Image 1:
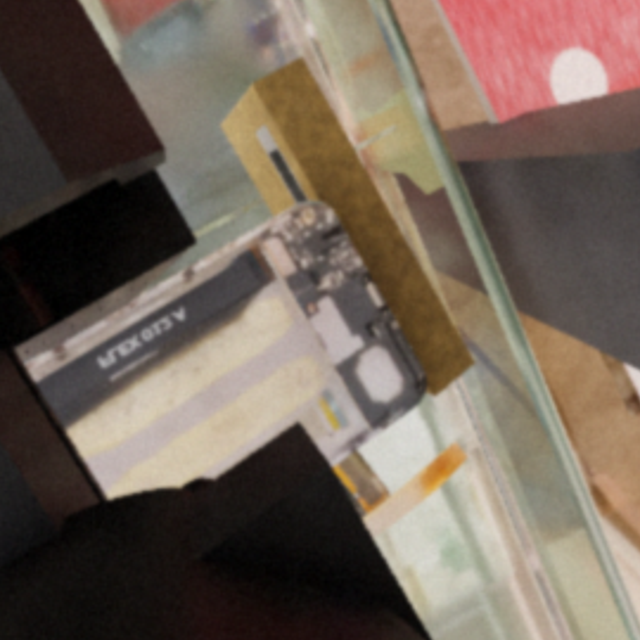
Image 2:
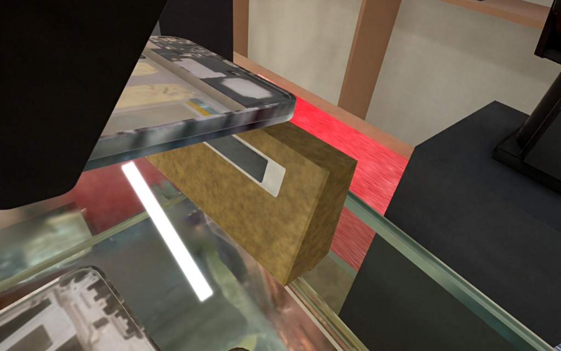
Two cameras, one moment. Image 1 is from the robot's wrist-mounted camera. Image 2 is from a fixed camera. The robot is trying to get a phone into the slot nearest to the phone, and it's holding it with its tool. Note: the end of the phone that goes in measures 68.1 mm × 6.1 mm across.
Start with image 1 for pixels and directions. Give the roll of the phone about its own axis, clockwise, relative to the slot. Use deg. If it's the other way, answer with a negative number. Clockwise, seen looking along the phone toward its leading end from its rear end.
0
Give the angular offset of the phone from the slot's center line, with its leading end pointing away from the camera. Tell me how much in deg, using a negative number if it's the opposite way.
-5
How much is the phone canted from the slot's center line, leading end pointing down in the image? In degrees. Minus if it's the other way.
+2
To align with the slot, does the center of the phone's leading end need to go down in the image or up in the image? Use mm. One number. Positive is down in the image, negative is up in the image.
-22.5
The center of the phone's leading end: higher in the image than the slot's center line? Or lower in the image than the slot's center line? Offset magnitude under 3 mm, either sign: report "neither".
Lower
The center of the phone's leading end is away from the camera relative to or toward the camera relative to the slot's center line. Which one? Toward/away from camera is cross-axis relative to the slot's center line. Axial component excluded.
Toward
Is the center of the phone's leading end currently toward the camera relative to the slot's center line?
Yes
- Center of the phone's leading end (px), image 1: (377, 292)
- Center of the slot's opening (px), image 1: (325, 241)
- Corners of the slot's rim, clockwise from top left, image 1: (268, 153), (277, 148), (383, 330), (369, 326)
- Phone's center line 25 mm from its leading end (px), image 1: (306, 339)
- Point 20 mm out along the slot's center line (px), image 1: (278, 272)
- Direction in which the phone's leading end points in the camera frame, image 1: [0.84, -0.50, 0.21]
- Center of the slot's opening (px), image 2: (208, 131)
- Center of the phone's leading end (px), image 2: (235, 72)
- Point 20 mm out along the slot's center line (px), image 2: (167, 137)
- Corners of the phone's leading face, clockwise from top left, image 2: (187, 38), (299, 96), (294, 114), (187, 54)
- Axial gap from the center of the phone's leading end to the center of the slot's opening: 5.1 mm
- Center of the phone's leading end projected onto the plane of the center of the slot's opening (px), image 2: (245, 72)
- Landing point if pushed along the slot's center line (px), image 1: (390, 282)
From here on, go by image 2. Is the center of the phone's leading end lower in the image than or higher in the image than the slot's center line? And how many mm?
22.1 mm higher
